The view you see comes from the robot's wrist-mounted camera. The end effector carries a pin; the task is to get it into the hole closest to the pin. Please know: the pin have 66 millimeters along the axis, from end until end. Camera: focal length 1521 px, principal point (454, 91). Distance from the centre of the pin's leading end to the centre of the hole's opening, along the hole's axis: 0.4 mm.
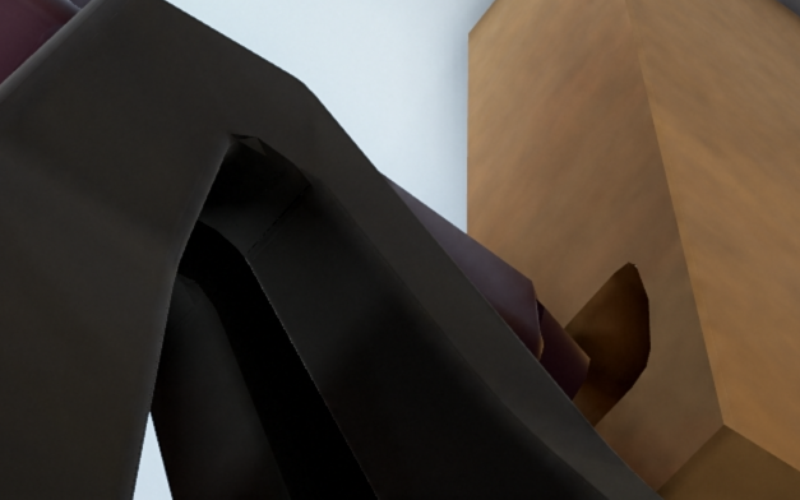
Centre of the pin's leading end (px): (560, 385)
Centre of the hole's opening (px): (597, 354)
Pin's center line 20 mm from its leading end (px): (319, 218)
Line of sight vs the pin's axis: 62 degrees
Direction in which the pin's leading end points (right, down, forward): [0.76, 0.57, 0.32]
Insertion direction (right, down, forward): [0.81, 0.53, 0.25]
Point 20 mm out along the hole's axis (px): (339, 194)
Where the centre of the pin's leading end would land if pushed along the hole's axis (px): (564, 388)
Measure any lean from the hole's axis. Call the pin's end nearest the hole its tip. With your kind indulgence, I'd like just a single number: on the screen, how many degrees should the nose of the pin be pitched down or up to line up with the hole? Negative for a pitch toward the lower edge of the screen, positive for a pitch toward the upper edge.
+3°
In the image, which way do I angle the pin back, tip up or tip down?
Tip up
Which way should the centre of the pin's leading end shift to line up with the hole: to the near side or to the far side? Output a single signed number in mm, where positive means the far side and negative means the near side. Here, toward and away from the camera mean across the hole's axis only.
-1.6
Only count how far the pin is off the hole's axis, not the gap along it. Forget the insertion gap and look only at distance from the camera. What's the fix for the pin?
Move it toward the camera.
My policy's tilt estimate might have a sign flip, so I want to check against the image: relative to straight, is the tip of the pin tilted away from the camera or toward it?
The tip is tilted away from the camera.
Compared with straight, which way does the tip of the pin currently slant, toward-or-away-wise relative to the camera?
Away from the camera
